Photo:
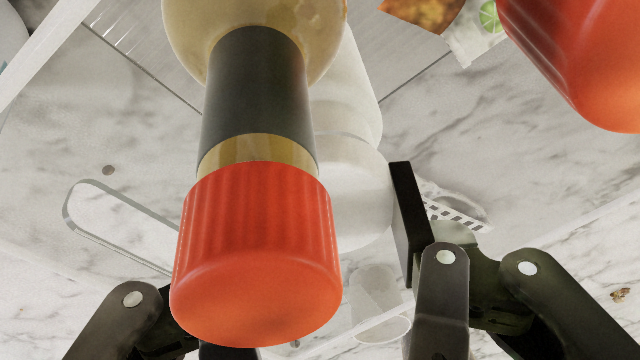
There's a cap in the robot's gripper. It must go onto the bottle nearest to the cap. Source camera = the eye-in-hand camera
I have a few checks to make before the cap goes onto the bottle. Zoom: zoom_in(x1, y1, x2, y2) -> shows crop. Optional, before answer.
zoom_in(220, 20, 470, 270)
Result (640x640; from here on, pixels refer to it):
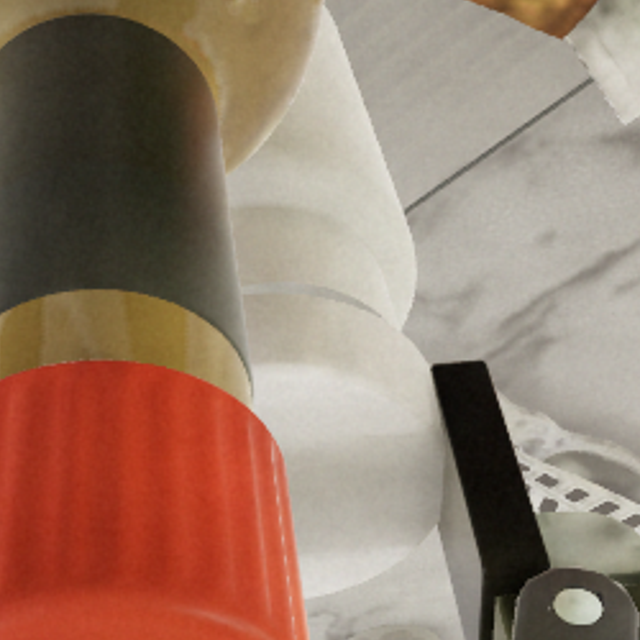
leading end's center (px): (265, 423)
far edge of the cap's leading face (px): (284, 529)
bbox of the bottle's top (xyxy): [122, 283, 410, 495]
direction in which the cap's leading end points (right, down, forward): [-0.05, -0.71, 0.70]
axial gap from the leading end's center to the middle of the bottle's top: 7 mm
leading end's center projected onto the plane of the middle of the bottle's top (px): (260, 389)
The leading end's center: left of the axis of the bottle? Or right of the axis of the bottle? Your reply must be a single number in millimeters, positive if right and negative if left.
-1
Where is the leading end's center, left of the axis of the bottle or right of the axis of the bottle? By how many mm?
1 mm left
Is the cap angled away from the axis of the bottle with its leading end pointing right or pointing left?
right
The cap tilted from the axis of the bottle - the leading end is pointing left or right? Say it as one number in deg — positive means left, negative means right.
-4
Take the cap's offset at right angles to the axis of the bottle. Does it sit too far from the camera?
No.
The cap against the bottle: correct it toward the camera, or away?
away
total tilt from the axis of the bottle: 4°
